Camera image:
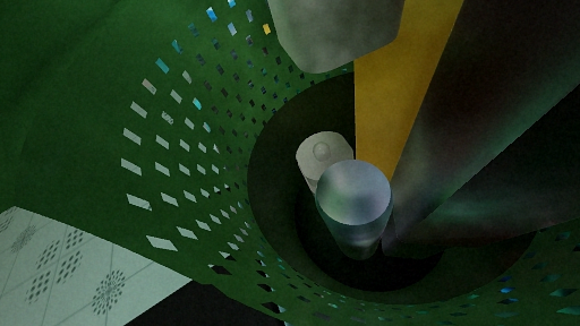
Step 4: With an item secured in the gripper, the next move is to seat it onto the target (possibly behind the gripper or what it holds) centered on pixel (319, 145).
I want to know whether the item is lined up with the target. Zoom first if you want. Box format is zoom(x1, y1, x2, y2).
zoom(240, 0, 460, 220)
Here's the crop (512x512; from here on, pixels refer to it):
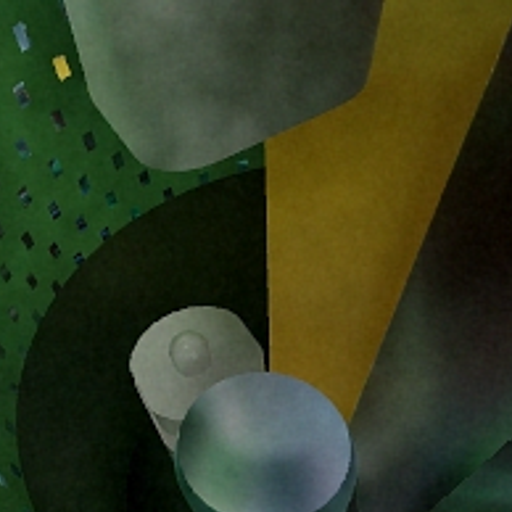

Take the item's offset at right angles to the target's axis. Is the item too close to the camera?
No.

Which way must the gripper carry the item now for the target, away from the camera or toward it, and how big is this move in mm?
Toward the camera, 4.1 mm.

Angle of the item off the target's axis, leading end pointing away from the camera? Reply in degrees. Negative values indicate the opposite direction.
0.5
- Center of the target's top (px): (185, 339)
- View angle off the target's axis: 37.6 deg
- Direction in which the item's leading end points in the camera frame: [0.26, 0.51, 0.82]
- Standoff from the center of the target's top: 3.08 cm
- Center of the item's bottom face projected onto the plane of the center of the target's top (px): (240, 304)
